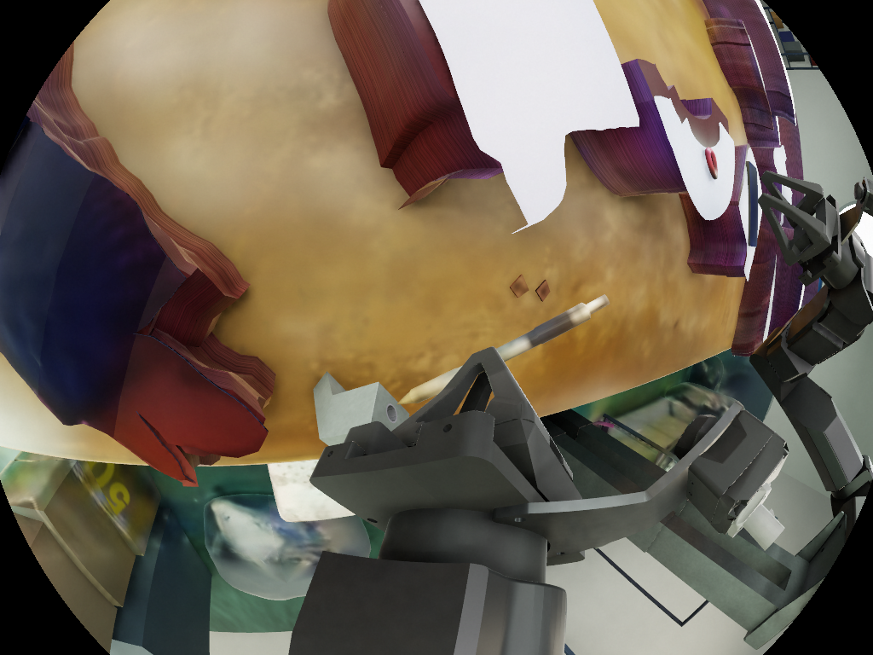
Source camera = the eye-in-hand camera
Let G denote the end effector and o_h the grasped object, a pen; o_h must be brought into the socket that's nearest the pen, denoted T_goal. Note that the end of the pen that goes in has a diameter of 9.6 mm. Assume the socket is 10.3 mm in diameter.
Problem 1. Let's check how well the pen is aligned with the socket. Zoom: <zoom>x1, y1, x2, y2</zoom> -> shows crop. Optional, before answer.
<zoom>360, 350, 460, 450</zoom>
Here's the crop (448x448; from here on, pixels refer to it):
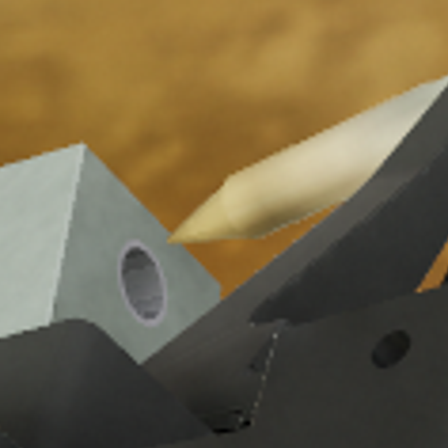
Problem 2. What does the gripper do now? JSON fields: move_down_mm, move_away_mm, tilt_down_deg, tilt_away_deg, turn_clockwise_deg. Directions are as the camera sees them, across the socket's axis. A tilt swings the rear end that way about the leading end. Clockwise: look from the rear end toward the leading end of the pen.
{"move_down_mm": 4.9, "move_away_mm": -8.8, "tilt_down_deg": 8, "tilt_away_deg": 2, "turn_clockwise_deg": 0}
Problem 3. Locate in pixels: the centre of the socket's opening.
[142, 283]
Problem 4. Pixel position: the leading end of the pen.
[169, 241]
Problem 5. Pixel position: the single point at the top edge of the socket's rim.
[133, 247]
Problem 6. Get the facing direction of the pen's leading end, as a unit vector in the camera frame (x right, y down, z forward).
[-0.83, 0.46, 0.32]
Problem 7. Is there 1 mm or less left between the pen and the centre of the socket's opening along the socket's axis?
yes
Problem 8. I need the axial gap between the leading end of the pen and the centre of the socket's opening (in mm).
0.8
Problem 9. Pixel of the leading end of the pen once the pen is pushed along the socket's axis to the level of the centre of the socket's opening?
[164, 242]
